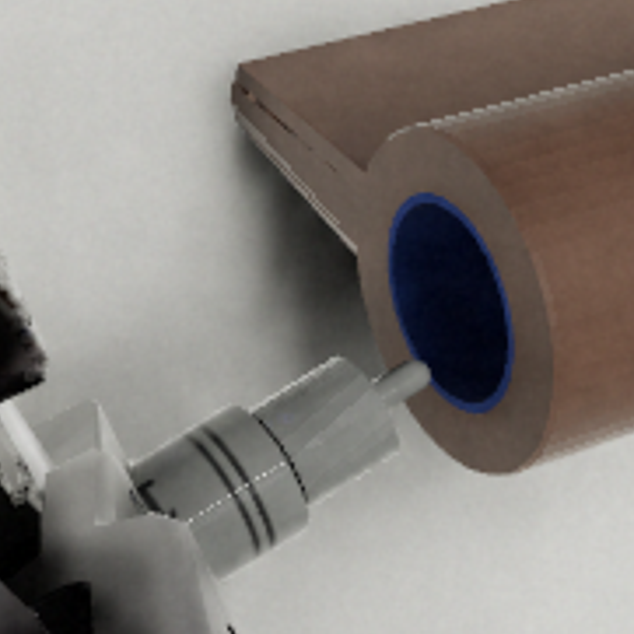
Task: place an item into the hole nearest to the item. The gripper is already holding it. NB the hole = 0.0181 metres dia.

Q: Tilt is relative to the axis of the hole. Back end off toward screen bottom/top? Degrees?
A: Toward screen bottom, 14°
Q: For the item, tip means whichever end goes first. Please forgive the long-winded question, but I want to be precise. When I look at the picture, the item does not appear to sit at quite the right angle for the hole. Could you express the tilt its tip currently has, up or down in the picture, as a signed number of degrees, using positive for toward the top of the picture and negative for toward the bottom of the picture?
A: +14°
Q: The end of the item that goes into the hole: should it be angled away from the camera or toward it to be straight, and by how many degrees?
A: Away from the camera, 8°
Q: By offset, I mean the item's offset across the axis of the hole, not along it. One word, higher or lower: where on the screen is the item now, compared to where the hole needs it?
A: lower
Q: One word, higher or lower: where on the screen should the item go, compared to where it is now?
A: higher
